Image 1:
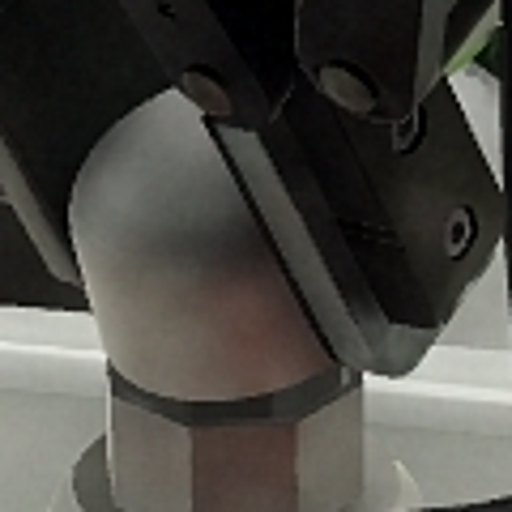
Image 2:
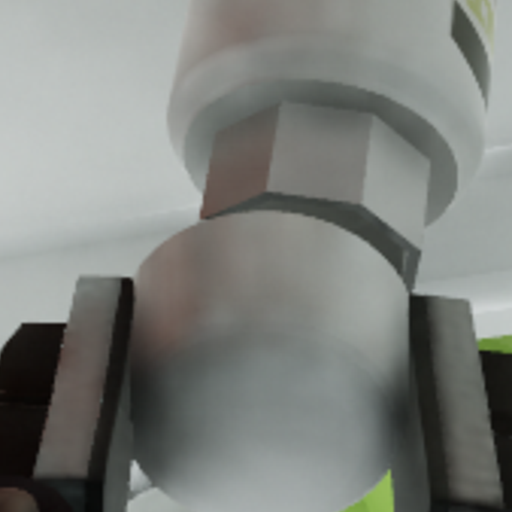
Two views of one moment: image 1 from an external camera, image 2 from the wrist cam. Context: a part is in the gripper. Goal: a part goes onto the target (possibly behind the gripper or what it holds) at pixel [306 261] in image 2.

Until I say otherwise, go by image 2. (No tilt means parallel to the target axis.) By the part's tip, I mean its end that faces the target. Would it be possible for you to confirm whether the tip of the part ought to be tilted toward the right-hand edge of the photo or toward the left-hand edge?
It ought to be tilted toward the right-hand edge.

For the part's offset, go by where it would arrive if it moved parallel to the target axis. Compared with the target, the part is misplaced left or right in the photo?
Left

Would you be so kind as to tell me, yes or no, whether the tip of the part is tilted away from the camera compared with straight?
Yes

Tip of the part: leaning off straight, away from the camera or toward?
Away

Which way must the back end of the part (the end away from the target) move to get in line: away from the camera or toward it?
Away from the camera
